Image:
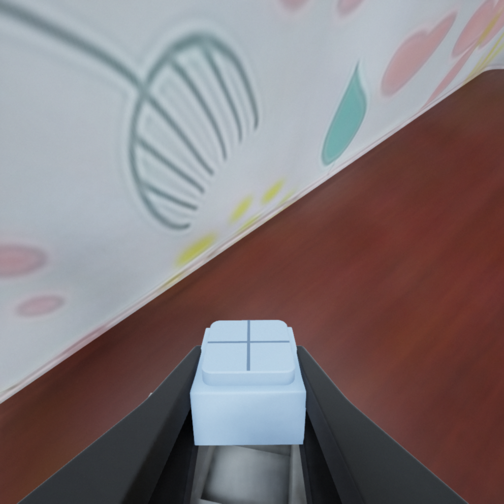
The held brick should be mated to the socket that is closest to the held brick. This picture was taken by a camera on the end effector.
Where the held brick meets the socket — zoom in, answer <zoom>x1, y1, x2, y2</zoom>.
<zoom>150, 274, 380, 504</zoom>
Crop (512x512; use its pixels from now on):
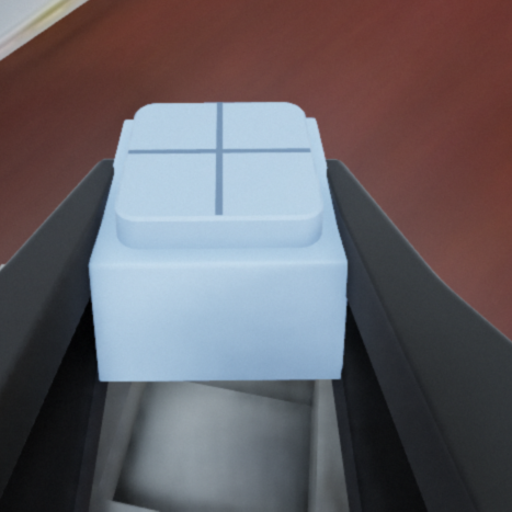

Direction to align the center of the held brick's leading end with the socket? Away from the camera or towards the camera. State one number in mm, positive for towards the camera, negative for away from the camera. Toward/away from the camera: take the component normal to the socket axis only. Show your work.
Leading end at (220, 284), socket at (220, 415)
Gap along the axis ≈ 29.7 mm
Pushed straight in, it lands at (208, 425)
Its miss has a component of 12.2 px towards the camera
Scale that way ≈ 5.85 px/mm
Offset = 12.2 / 5.85 = 2.1 mm
Answer: -2.1

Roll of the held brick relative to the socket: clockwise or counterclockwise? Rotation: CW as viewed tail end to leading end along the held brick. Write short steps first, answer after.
Across its leading end, its midline runs from (116, 285) to (325, 283)
Matched to the socket, that would run from (120, 272) to (326, 297)
So it's rolled about 9° counterclockwise
Answer: Counterclockwise

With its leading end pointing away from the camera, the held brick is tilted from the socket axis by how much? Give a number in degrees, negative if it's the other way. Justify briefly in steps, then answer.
If it were straight, the held brick would be seen about 45° from end-on
It's seen about 44° from end-on
Its tail end leans 45 - 44 = 1° towards the camera, so its leading end points away from the camera
Answer: +1

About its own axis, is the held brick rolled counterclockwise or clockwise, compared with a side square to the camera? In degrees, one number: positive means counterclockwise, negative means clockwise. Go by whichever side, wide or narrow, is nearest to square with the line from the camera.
-1

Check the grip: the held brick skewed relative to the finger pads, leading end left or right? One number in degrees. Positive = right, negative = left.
0

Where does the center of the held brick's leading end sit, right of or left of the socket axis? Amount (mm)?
Left, 1.8 mm

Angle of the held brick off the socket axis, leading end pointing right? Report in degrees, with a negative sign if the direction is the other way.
+4

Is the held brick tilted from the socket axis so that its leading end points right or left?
Right

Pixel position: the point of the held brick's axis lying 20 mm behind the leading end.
(219, 174)

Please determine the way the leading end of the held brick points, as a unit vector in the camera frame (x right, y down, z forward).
[0.01, 0.95, 0.32]
